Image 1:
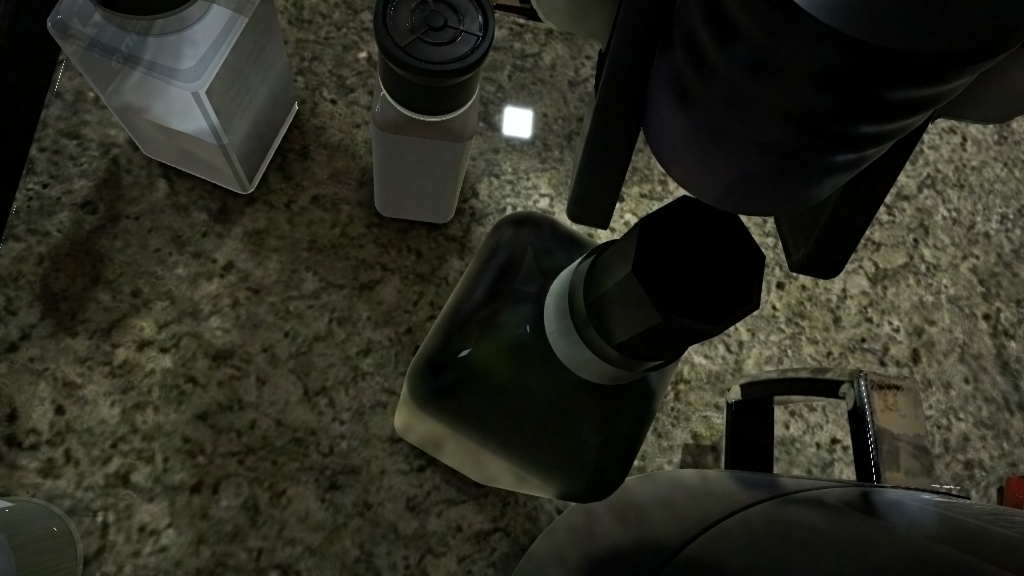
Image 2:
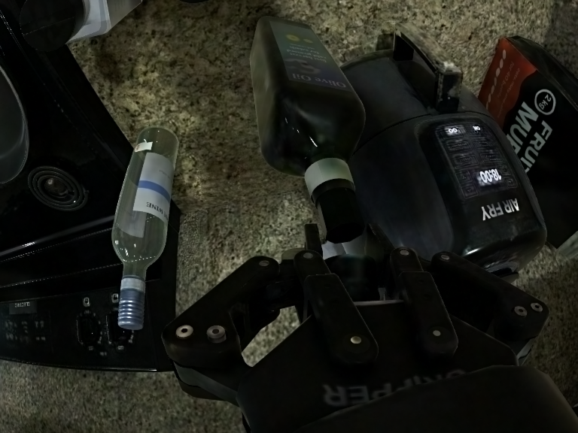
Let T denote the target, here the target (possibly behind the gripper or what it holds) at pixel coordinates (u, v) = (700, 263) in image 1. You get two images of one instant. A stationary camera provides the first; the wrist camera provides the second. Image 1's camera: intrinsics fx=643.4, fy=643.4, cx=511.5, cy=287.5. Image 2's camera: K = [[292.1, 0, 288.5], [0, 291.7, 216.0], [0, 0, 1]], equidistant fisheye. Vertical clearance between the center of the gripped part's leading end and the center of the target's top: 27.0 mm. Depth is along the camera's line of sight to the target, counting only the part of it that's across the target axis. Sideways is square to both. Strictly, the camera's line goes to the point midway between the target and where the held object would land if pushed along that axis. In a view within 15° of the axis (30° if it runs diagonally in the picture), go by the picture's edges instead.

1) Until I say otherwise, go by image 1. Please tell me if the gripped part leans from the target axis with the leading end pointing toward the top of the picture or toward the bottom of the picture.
down

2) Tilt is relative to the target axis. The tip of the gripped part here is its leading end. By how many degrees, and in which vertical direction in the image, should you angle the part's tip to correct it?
6° up

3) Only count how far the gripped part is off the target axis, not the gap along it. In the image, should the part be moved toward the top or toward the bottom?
Bottom

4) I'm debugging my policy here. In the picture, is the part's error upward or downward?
Upward

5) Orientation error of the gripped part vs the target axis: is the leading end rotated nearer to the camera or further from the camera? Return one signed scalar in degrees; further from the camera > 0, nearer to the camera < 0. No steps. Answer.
+7

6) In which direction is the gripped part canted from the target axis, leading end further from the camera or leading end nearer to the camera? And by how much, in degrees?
further, 7 degrees
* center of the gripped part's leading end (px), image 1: (749, 113)
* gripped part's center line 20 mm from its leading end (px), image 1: (821, 16)
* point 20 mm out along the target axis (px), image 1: (764, 222)
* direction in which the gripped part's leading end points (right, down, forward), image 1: [-0.03, 0.27, 0.96]
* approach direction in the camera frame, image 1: [-0.19, 0.26, 0.95]
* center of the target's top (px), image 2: (345, 232)
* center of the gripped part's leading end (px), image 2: (346, 266)
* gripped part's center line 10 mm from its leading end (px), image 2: (348, 284)
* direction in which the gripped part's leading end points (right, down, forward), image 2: [0.01, -0.84, 0.55]
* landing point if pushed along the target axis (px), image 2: (334, 224)
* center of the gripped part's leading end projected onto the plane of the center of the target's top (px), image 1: (668, 190)
